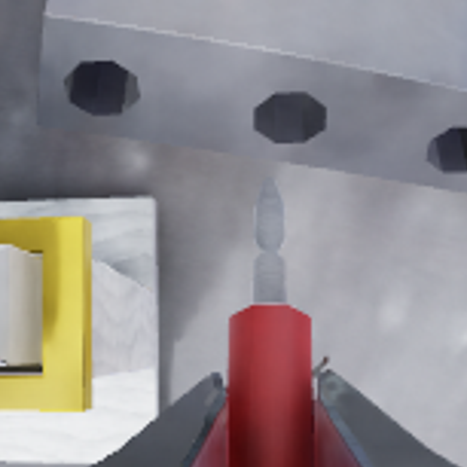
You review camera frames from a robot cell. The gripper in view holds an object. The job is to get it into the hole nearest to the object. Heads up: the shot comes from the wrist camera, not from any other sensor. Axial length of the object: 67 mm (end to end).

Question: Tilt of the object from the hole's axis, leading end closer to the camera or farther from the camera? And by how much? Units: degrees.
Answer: 0.5 degrees closer

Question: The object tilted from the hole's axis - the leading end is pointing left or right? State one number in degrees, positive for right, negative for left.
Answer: +0.9

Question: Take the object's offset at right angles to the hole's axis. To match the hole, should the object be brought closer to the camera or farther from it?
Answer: Farther

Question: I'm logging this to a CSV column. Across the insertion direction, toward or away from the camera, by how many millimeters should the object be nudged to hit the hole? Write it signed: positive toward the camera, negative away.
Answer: -2

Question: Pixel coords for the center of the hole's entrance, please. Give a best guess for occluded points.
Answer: (290, 118)

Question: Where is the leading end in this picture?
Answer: (269, 180)

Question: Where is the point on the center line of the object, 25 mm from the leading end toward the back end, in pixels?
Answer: (269, 288)

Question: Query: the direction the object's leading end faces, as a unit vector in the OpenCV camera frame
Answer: [0.01, -0.84, 0.55]

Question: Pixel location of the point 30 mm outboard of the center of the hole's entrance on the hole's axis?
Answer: (295, 232)

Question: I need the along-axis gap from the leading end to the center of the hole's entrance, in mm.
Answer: 18

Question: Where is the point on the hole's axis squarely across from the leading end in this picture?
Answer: (293, 185)

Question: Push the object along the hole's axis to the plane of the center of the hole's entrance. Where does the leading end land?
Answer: (267, 113)
